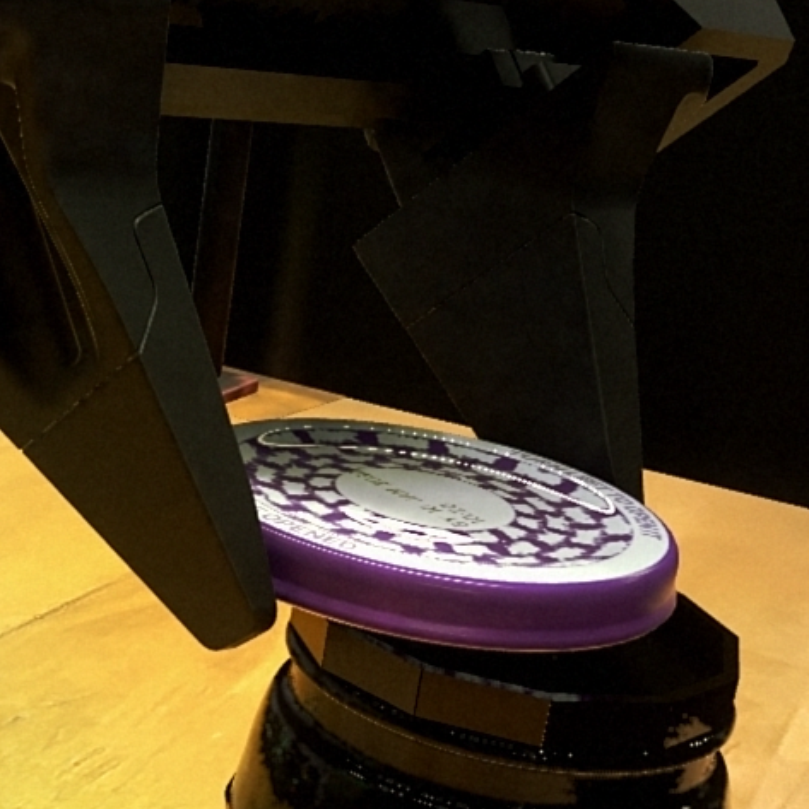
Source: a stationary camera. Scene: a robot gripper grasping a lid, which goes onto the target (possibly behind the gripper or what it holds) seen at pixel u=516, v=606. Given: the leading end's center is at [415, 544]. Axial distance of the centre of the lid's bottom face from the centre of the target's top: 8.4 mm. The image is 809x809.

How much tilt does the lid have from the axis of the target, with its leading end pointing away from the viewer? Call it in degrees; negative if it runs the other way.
0
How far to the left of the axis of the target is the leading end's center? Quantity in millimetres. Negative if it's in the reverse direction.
14.6
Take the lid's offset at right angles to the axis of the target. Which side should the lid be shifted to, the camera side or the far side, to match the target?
The far side, 7.0 mm.
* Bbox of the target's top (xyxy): [299, 532, 742, 702]
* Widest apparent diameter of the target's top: 453 px
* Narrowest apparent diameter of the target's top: 148 px
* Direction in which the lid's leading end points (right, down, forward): [-0.13, 0.94, 0.30]
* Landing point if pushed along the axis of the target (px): [405, 603]
